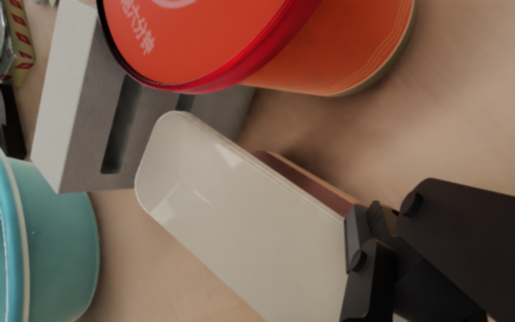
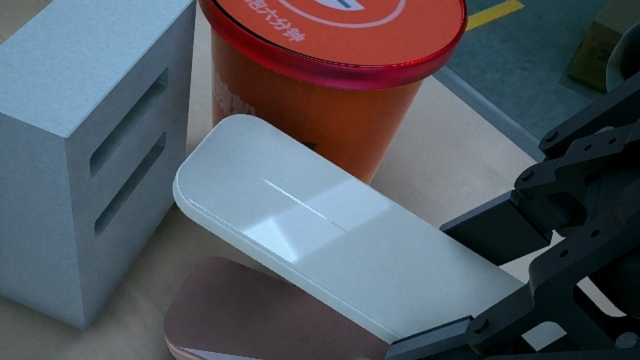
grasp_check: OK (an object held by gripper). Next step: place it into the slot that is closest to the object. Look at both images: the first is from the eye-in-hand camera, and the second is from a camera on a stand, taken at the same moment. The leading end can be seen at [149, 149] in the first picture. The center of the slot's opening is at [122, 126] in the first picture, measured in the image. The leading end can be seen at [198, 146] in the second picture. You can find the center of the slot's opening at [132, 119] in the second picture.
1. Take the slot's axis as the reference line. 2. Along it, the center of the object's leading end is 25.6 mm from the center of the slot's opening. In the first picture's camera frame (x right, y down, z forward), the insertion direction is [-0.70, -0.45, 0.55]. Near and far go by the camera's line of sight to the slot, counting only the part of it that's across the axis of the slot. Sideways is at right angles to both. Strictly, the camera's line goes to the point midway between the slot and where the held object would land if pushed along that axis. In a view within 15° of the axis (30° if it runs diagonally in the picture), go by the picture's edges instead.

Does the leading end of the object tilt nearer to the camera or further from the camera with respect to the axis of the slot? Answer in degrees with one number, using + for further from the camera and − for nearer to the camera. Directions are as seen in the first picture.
-11
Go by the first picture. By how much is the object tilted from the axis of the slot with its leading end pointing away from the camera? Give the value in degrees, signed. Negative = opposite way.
-11
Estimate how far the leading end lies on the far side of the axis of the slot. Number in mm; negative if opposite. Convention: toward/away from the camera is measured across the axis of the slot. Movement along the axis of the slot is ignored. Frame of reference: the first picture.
0
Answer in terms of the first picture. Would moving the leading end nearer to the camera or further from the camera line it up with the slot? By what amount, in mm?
0 mm
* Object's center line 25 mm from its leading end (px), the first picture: [186, 179]
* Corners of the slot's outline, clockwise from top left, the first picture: [125, 72], [145, 76], [119, 173], [99, 174]
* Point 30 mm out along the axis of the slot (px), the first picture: [154, 153]
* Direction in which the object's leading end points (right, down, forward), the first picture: [-0.77, -0.52, 0.37]
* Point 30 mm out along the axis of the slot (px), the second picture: [211, 150]
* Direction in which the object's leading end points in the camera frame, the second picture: [-0.85, -0.53, 0.01]
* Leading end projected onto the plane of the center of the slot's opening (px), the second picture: [131, 120]
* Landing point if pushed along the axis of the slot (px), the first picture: [122, 127]
